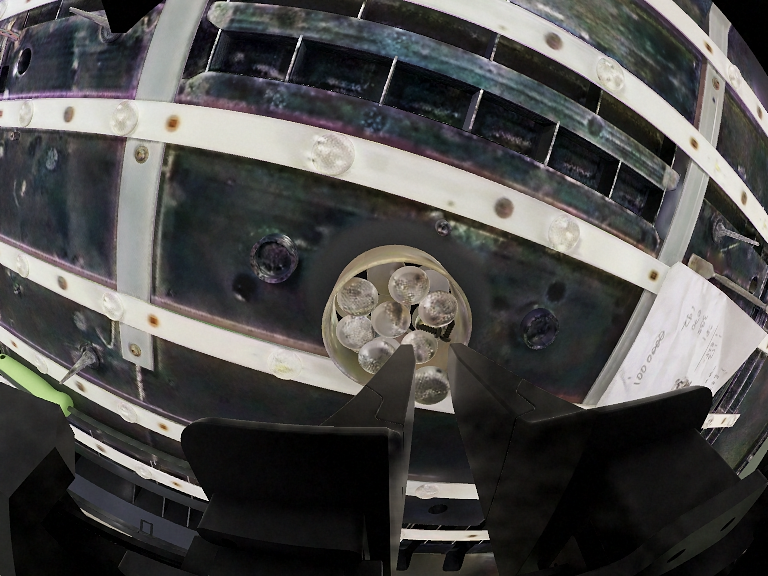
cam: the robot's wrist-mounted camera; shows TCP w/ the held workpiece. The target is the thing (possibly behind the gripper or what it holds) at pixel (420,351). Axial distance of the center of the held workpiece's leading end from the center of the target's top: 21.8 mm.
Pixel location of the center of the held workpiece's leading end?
(429, 384)
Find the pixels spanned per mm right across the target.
2.5
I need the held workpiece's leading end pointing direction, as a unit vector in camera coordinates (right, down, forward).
[0.03, -0.30, 0.95]
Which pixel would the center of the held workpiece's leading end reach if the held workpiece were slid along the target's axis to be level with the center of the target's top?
(421, 351)
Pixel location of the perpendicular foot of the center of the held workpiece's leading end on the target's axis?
(427, 384)
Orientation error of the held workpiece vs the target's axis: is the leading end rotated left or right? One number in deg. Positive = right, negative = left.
+3
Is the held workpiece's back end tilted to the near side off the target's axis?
yes
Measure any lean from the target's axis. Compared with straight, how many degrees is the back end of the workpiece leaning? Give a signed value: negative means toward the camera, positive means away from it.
-4°
